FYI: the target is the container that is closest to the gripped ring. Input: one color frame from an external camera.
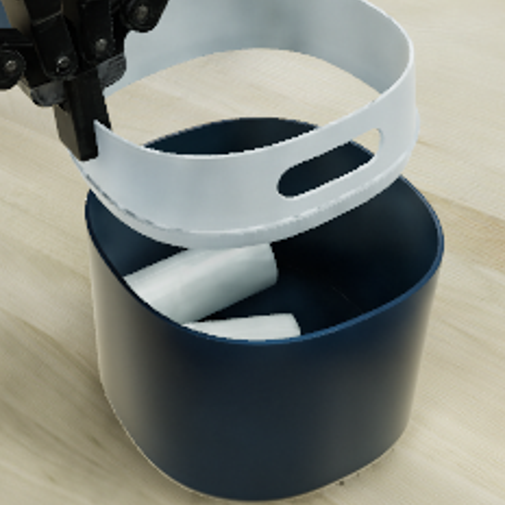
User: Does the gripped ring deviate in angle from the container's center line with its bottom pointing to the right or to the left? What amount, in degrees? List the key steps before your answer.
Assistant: Bottom at (236, 135)
30 mm back along its center line: (230, 73)
If it were straight, that would be at (238, 72)
The difference has a component of 7.7 px to the left
At about 2.56 px/mm, that's 7.7 / 2.56 = 3.0 mm
Its top leans asin(3.0 / 30) = 6° that way, so its bottom points to the right
Final answer: 6 deg right
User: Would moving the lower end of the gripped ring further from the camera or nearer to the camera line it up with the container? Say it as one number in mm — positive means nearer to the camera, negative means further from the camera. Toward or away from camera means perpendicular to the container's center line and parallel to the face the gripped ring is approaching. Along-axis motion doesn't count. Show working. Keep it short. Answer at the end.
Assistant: Bottom at (236, 135), container at (258, 213)
Gap along the axis ≈ 25.9 mm
Pushed straight in, it lands at (234, 185)
Its miss has a component of 26.9 px further from the camera
Scale that way ≈ 1.49 px/mm
Offset = 26.9 / 1.49 = 18.1 mm
Final answer: 18.1
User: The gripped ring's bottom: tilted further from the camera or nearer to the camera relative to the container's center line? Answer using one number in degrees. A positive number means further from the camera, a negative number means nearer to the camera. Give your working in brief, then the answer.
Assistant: Bottom at (236, 135)
30 mm back along its center line: (230, 73)
If it were straight, that would be at (238, 72)
The difference has a component of 1.0 px nearer to the camera
At about 1.3 px/mm, that's 1.0 / 1.3 = 0.8 mm
Its top leans asin(0.8 / 30) = 2° that way, so its bottom points further from the camera
Final answer: 2
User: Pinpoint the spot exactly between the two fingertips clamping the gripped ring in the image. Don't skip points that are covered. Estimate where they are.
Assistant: (91, 146)
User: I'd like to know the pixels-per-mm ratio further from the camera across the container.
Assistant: 1.6
